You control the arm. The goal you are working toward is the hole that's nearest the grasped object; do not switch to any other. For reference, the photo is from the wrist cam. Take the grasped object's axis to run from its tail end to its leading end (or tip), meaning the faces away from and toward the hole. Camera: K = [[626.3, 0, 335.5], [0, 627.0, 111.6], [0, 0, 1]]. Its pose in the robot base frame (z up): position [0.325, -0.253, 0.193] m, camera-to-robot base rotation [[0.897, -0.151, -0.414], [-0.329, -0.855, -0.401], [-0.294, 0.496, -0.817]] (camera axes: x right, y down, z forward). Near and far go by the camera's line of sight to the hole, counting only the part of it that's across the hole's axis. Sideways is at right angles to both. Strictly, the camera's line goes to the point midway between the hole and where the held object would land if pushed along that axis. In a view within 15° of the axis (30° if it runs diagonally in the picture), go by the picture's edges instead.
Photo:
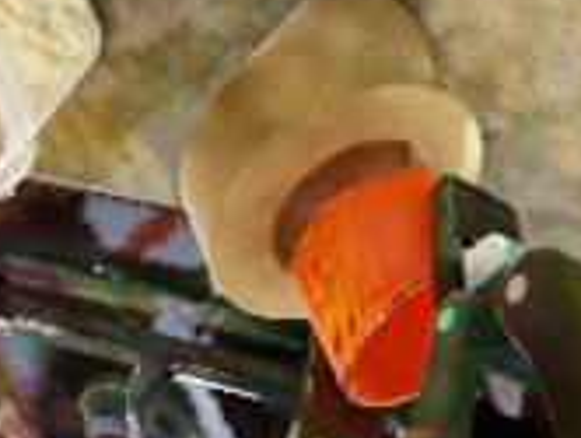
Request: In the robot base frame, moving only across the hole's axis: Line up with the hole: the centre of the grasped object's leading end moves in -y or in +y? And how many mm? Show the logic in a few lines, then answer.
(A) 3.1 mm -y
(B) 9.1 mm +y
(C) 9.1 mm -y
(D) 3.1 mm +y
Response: Move right ≈ 0.5 mm, along [0.79, 0.19, -0.58]
Move away from the camera ≈ -3.2 mm, along [-0.05, -0.93, -0.37]
y: 0.5 × 0.19 + -3.2 × -0.93 = 3.1 mm
So: D
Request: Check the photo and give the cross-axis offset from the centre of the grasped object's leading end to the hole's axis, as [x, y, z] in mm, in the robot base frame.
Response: [0.6, 3.1, 0.9]
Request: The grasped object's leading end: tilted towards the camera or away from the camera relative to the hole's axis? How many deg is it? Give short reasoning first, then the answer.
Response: Leading end at [370, 236]
20 mm back along its center line: [409, 290]
If it were straight, that would be at [407, 289]
The difference has a component of 1.0 px away from the camera
At about 1.98 px/mm, that's 1.0 / 1.98 = 0.5 mm
Its tail end leans asin(0.5 / 20) = 1° that way, so its leading end points towards the camera
So: 1° towards
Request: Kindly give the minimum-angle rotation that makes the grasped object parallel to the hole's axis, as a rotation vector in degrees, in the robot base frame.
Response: [-1, -1, 1]
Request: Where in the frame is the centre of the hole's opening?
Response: [357, 213]
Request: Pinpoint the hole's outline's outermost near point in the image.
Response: [321, 162]
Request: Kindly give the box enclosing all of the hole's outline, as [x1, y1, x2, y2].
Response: [271, 138, 435, 280]
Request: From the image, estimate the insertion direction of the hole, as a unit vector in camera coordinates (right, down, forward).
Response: [-0.44, -0.54, 0.72]
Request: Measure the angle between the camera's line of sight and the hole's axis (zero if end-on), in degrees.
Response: 53
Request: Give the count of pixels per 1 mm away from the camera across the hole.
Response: 2.2
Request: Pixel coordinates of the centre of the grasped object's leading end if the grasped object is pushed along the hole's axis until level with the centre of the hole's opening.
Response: [359, 220]
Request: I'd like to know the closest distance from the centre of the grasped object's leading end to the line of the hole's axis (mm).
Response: 3.2
